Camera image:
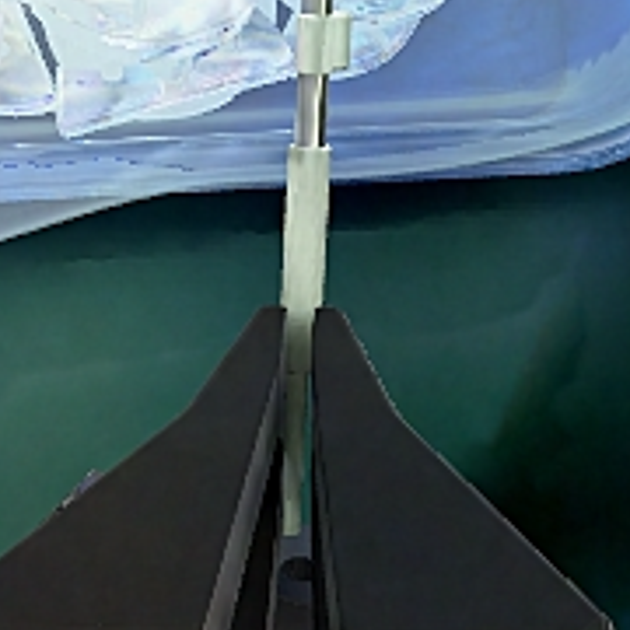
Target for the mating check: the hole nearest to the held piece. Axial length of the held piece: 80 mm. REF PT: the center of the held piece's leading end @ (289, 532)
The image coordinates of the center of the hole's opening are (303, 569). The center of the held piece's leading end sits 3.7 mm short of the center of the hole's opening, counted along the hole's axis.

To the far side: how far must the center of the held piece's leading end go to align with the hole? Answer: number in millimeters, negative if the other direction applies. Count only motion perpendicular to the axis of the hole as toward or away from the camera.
-2.2

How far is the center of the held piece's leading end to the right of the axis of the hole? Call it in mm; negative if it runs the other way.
-2.2

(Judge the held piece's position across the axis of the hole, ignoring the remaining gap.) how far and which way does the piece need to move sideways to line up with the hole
2.2 mm right

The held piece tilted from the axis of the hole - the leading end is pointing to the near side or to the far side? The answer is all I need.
Near side

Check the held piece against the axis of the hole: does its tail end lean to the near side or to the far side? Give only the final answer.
Far side
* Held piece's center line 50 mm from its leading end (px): (310, 123)
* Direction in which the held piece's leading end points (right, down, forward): [-0.05, 0.94, 0.35]
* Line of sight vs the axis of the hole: 58°
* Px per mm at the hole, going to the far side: 4.4
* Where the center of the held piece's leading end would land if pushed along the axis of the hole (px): (286, 557)
